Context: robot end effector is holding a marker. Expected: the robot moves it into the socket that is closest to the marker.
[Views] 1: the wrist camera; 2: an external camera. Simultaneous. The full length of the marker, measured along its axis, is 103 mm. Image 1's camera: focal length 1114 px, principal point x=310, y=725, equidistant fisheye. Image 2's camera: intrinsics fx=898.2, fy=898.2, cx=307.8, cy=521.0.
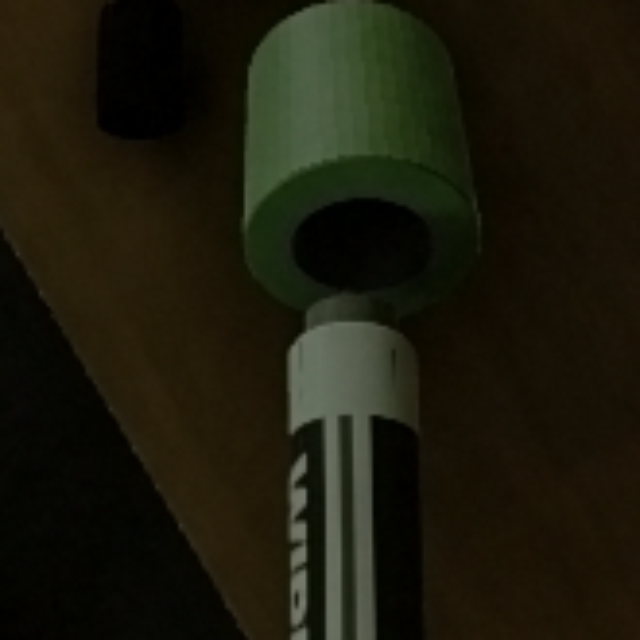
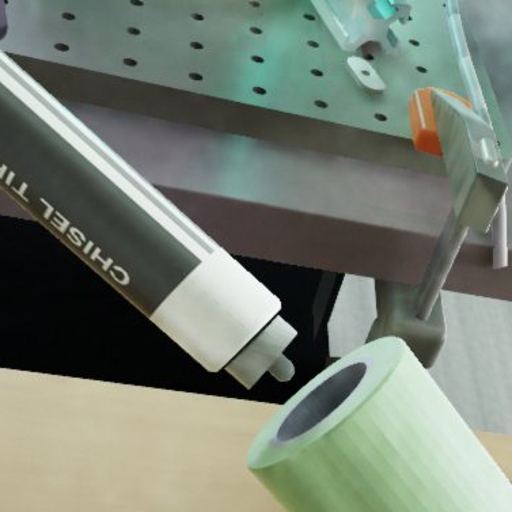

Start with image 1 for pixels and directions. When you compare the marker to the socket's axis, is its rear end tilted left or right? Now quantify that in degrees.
left, 1.7°
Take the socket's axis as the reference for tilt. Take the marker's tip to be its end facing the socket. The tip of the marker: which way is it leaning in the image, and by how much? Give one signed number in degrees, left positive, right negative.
-1.7°
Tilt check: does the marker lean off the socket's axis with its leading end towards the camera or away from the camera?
towards
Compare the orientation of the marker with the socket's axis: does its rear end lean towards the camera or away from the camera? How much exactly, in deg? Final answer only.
away, 12.6°
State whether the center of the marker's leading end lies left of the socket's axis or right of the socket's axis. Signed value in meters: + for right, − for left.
-0.0020
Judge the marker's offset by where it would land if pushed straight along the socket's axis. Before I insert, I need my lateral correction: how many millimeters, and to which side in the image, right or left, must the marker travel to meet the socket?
2.0 mm, right
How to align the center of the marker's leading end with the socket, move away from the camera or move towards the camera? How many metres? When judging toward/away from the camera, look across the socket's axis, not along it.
towards, 0.0036 m
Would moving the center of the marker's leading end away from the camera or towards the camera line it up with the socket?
towards
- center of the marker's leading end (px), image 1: x=351, y=291
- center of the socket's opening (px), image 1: x=362, y=246
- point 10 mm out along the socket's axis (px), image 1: x=365, y=295
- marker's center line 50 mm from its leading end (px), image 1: x=357, y=626
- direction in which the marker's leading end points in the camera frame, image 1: [0.00, -0.99, 0.15]
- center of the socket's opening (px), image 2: x=321, y=401
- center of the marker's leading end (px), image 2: x=291, y=377
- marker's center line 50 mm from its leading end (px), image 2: x=65, y=173
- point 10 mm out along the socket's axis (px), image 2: x=284, y=356
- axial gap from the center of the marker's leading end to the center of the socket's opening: 0.0056 m
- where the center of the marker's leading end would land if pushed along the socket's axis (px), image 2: x=311, y=402
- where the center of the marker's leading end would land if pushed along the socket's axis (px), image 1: x=349, y=264
